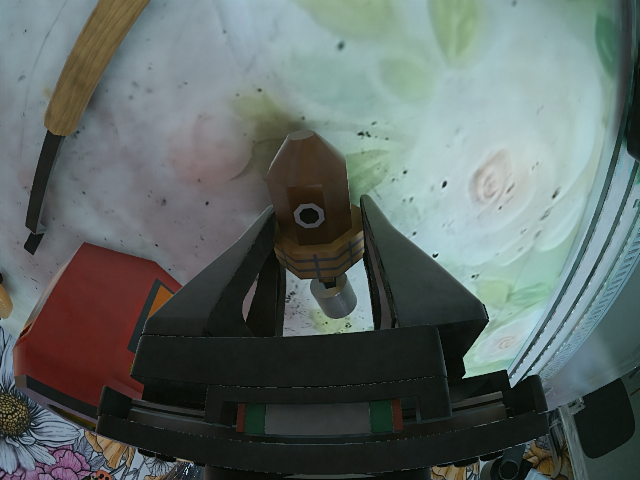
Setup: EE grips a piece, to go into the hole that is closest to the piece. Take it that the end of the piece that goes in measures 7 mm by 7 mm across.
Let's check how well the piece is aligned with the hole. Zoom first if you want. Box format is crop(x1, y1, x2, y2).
crop(270, 240, 370, 340)
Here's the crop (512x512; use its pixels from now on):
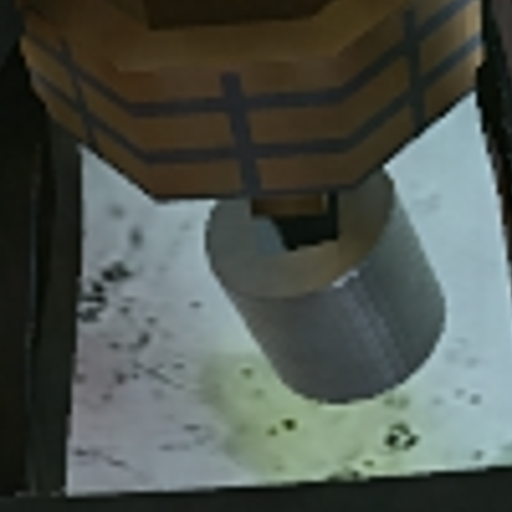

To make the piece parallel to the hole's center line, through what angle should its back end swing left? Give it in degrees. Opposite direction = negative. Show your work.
Leading end at (290, 189)
20 mm back along its center line: (261, 28)
If it were straight, that would be at (211, 40)
The difference has a component of 49.1 px right
At about 11.96 px/mm, that's 49.1 / 11.96 = 4.1 mm
Its back end leans asin(4.1 / 20) = 12° that way, so its leading end points left
So: +12

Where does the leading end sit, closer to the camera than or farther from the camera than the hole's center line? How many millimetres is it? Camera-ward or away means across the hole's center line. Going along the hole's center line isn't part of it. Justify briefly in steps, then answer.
Leading end at (290, 189), hole at (297, 216)
Gap along the axis ≈ 1.5 mm
Pushed straight in, it lands at (296, 200)
Its miss has a component of 14.7 px farther from the camera
Scale that way ≈ 7.74 px/mm
Offset = 14.7 / 7.74 = 1.9 mm
So: Farther, 1.9 mm

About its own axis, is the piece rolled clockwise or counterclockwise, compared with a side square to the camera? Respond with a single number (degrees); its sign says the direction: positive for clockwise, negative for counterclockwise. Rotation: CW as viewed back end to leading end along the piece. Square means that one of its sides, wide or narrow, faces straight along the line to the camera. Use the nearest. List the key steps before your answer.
Across its leading end, its midline runs from (253, 192) to (328, 187)
Square to the camera, that would run from (253, 196) to (328, 183)
So it's rolled about 9° clockwise
So: +9

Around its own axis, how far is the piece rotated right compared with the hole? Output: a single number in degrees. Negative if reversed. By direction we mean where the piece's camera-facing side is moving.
-2

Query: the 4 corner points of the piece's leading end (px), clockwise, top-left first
(254, 164), (328, 159), (328, 215), (251, 220)

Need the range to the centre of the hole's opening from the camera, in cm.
14.3 cm

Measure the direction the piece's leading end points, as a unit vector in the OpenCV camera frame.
[0.14, 0.75, 0.64]
